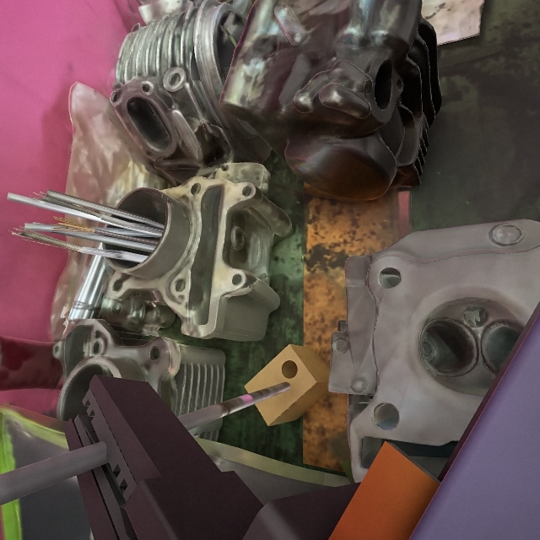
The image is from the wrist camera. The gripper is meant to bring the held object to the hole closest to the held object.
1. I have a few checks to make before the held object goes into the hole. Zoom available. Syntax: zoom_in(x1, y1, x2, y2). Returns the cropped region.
zoom_in(230, 340, 330, 440)
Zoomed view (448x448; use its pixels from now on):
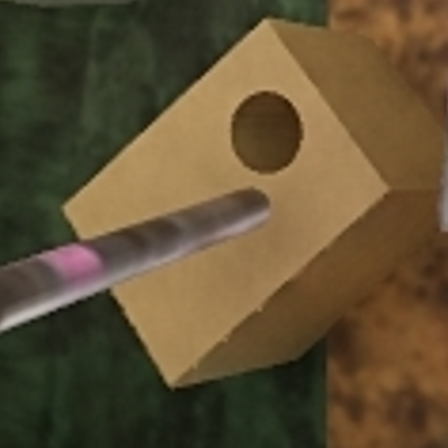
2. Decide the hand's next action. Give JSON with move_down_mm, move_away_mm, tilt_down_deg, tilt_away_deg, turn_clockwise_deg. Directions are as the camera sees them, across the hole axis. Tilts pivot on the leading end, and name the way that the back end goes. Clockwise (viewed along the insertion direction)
{"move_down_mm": -9.5, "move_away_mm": 4.4, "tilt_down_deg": -5, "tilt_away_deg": 8, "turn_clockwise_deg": 0}
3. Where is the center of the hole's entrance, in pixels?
(265, 132)
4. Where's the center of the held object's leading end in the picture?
(254, 207)
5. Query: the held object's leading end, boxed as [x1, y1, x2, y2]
[235, 186, 273, 227]
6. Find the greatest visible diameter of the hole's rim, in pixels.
83 px
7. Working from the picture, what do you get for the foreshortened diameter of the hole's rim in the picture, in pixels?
72 px
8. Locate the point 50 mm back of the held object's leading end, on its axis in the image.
(106, 260)
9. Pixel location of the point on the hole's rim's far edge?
(229, 132)
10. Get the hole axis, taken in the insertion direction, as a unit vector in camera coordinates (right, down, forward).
[0.47, 0.26, 0.84]
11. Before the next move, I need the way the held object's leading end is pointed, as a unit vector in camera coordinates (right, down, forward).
[0.34, 0.19, 0.92]
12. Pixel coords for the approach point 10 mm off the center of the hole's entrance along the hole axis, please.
(233, 130)
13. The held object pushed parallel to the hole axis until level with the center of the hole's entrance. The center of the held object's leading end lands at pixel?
(296, 205)
